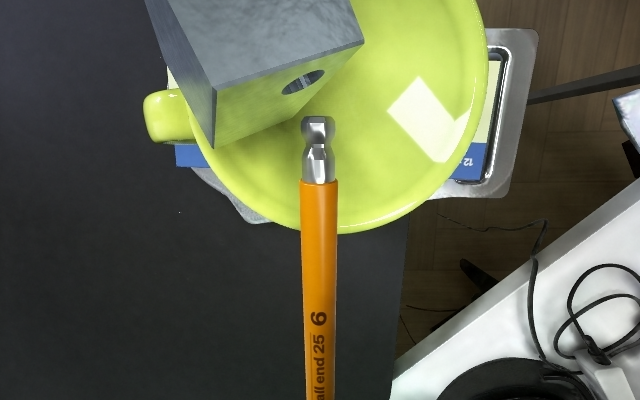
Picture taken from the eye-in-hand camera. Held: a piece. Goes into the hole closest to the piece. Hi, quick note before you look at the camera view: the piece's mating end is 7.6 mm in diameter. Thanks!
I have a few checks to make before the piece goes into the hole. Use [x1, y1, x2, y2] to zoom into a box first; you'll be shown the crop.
[230, 30, 470, 270]
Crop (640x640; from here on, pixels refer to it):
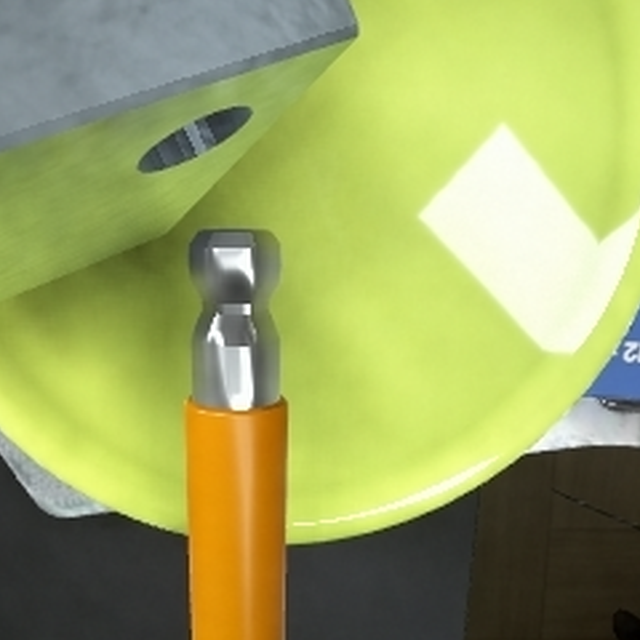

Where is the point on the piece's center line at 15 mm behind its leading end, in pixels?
(235, 442)

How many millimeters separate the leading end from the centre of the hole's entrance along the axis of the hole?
5.9 mm

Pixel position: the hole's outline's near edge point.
(187, 124)

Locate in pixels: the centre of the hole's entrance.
(194, 141)

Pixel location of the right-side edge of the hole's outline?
(252, 110)

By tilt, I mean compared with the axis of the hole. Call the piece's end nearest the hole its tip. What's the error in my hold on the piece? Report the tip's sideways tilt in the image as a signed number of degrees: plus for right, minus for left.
25.0°

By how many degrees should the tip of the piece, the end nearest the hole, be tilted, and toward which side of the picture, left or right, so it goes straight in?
25.0° to the left

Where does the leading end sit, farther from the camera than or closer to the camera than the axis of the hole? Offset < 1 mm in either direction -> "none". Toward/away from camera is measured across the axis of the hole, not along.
none

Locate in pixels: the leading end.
(234, 229)

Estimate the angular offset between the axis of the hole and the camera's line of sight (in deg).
76.4

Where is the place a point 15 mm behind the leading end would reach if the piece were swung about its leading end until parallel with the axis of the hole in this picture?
(324, 430)

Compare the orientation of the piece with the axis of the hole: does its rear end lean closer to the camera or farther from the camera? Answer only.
Farther

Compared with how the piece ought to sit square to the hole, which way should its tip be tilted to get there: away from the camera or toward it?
Away from the camera

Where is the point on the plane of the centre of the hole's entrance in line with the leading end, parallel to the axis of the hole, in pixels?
(195, 142)
